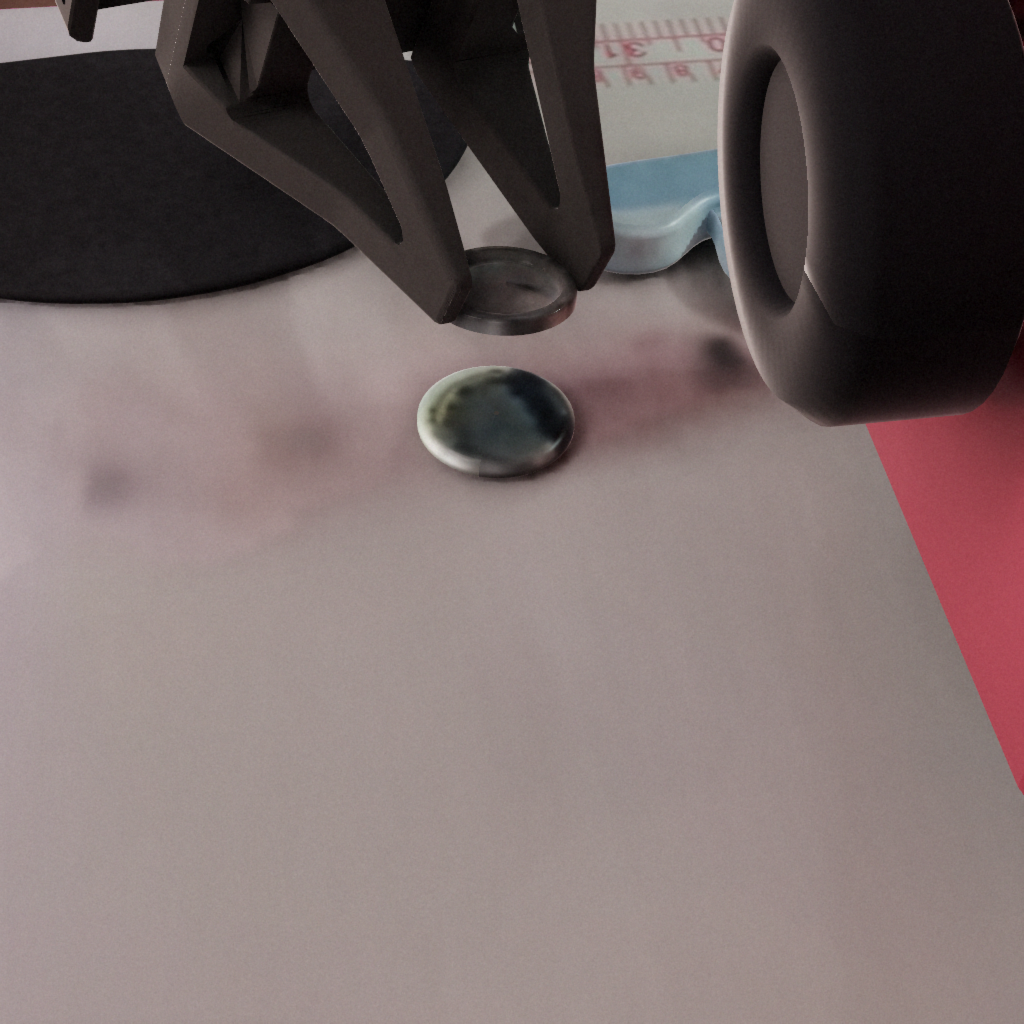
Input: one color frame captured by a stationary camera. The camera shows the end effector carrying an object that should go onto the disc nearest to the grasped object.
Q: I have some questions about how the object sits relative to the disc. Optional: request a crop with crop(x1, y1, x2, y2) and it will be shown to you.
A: crop(340, 160, 690, 510)
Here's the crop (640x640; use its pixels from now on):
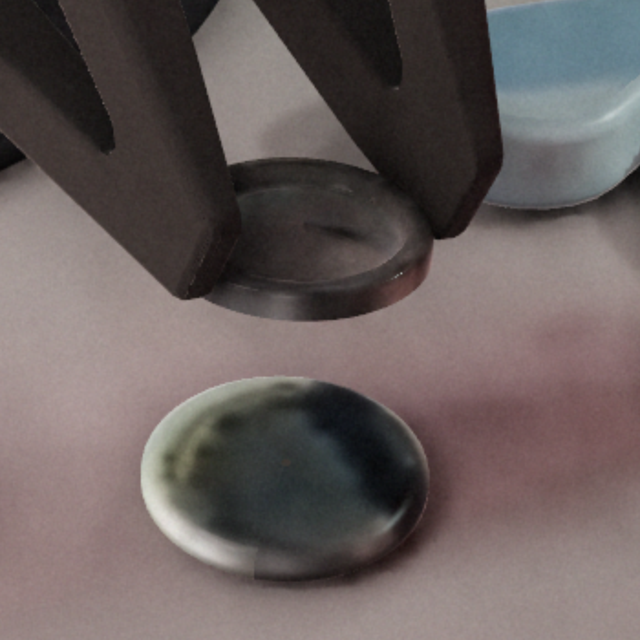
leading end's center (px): (296, 249)
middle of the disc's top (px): (285, 462)
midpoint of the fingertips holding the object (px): (344, 238)
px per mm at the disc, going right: 9.7
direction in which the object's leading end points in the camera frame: [-0.04, 0.80, 0.59]
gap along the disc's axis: 28.8 mm
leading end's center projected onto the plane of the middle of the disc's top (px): (287, 465)
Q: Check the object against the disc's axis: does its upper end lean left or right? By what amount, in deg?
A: 0°
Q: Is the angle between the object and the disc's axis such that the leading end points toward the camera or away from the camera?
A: toward
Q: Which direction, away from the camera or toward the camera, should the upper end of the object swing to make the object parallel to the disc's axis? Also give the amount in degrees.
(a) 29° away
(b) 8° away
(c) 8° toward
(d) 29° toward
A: c
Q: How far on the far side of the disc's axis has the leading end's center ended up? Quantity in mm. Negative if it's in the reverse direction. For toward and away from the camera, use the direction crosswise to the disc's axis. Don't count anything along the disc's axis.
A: -0.4
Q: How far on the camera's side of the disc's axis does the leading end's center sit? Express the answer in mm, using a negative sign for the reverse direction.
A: 0.4
